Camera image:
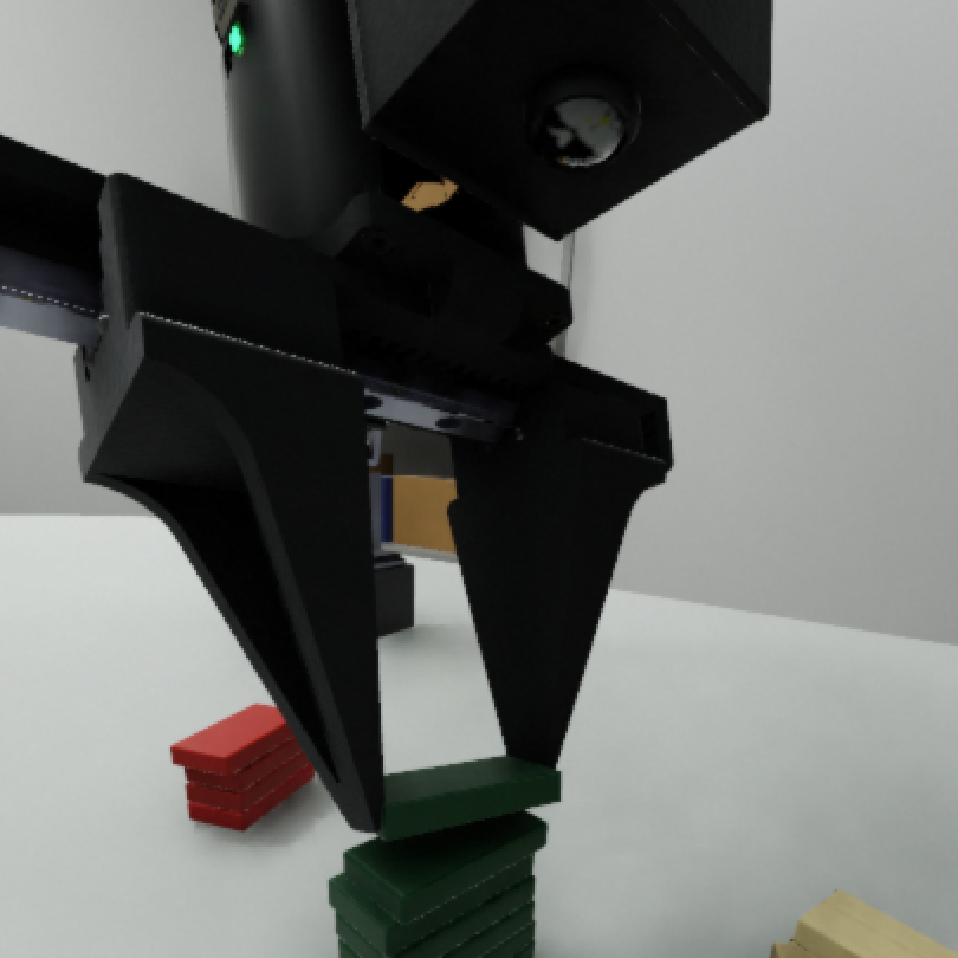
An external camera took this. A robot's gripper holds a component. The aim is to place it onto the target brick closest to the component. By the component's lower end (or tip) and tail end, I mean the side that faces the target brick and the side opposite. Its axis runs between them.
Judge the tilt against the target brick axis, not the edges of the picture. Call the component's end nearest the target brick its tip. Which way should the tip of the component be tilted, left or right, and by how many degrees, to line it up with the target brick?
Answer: Left, 3 degrees
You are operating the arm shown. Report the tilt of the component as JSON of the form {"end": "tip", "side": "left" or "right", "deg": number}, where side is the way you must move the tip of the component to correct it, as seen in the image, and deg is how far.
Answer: {"end": "tip", "side": "left", "deg": 3}
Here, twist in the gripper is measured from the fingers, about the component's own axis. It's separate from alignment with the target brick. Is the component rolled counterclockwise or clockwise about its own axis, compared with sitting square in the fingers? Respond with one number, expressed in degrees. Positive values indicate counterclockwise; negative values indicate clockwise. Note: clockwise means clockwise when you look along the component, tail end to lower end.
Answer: -6
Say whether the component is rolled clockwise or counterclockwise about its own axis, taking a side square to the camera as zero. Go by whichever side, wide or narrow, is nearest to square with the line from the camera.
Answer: counterclockwise
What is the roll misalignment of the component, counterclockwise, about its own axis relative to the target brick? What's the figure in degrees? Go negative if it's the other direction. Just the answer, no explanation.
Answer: -11
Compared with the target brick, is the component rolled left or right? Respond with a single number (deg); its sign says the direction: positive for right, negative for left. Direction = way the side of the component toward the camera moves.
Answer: -11
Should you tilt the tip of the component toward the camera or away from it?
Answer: away
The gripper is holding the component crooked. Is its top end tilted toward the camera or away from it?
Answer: away
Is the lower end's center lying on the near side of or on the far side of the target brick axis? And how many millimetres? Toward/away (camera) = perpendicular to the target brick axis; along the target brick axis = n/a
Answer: near side, 0.1 mm
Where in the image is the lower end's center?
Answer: (456, 807)
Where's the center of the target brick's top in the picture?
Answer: (452, 835)
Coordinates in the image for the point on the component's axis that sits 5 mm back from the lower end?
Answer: (455, 785)
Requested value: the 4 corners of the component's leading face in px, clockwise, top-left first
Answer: (343, 813), (507, 781), (562, 801), (386, 842)
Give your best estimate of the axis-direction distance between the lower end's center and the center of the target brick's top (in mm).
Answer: 7.1 mm
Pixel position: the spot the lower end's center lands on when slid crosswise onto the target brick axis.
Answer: (453, 807)
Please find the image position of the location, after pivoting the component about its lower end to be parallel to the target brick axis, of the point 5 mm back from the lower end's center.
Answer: (457, 787)
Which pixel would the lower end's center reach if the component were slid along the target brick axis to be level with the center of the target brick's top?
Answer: (455, 835)
